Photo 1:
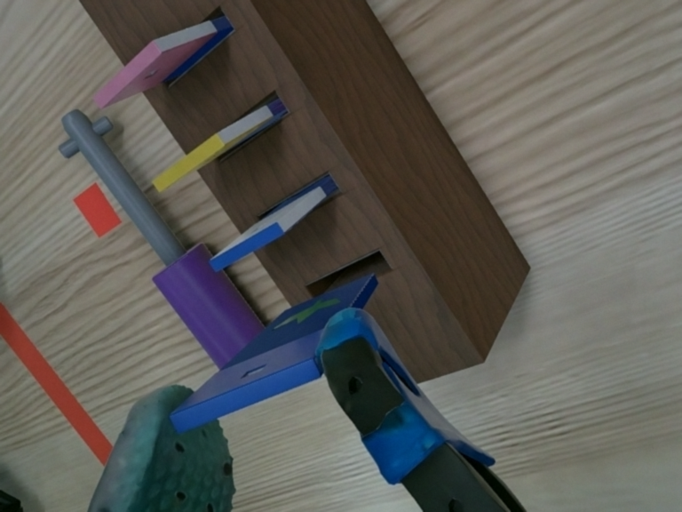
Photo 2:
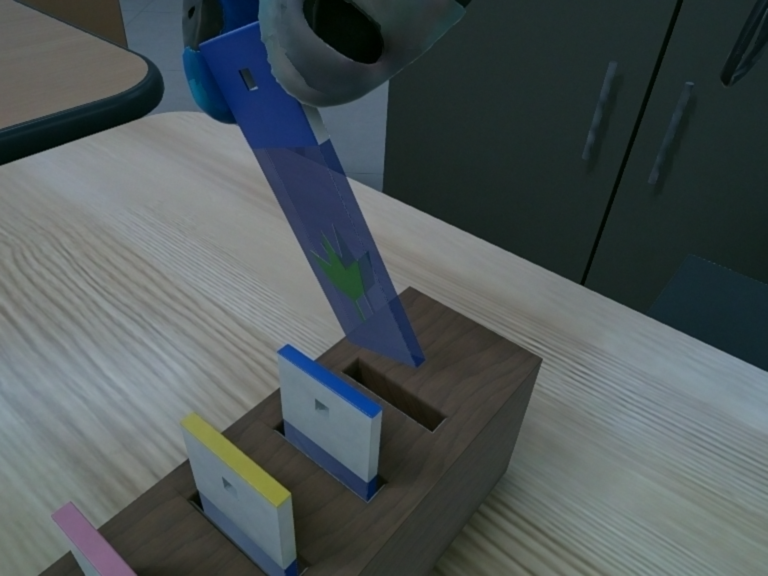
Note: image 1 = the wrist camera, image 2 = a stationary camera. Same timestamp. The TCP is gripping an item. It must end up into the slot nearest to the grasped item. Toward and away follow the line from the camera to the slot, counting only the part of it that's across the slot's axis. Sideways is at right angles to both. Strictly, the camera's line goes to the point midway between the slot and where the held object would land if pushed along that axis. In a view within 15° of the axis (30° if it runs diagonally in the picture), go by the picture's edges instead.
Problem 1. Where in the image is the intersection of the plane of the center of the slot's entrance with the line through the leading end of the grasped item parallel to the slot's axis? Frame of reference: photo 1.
(352, 272)
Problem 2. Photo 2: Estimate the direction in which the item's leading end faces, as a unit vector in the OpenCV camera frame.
[0.36, 0.81, 0.47]
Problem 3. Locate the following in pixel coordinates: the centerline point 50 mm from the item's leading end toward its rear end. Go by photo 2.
(295, 161)
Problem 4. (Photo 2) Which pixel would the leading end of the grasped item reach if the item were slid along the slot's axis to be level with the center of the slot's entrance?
(382, 387)
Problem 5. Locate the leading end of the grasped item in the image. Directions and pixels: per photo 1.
(331, 297)
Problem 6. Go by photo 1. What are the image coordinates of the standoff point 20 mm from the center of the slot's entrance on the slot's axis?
(311, 316)
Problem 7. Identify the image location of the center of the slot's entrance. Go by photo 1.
(345, 278)
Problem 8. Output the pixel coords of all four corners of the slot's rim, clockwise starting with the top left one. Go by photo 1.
(302, 286), (378, 249), (391, 270), (315, 304)
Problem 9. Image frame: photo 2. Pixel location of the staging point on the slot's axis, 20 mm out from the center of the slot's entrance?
(399, 336)
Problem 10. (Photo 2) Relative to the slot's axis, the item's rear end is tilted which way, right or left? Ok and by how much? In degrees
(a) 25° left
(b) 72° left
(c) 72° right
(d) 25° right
a
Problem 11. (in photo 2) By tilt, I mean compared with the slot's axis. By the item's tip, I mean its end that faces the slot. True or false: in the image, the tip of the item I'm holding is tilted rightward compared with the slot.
True
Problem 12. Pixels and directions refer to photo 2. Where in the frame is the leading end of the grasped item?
(385, 350)
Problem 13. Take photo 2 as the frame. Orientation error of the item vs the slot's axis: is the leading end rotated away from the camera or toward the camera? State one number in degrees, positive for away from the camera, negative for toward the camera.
-8
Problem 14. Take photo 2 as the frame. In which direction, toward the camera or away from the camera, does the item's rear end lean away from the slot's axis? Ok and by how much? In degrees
away, 8°
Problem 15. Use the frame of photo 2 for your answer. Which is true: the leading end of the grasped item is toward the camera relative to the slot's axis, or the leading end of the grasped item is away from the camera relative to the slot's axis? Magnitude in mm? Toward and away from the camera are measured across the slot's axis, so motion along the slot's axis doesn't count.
away, 1 mm
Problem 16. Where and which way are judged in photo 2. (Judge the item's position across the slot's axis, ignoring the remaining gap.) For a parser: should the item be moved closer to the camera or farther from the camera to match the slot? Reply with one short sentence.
It should be moved closer to the camera.
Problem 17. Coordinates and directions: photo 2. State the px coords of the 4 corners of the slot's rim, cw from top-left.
(342, 371), (359, 358), (448, 415), (433, 432)
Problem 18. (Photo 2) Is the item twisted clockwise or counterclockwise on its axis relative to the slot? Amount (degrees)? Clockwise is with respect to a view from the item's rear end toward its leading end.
clockwise, 6°
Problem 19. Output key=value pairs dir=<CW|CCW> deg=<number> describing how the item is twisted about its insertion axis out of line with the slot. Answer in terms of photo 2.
dir=CW deg=6
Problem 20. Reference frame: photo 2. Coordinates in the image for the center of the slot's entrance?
(393, 393)
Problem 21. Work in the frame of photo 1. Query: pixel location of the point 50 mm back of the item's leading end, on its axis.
(283, 351)
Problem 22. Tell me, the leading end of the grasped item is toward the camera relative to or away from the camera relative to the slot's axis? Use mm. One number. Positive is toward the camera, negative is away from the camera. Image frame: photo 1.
3
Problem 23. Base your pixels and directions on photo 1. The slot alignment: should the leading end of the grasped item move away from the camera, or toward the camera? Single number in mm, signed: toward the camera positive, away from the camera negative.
-3
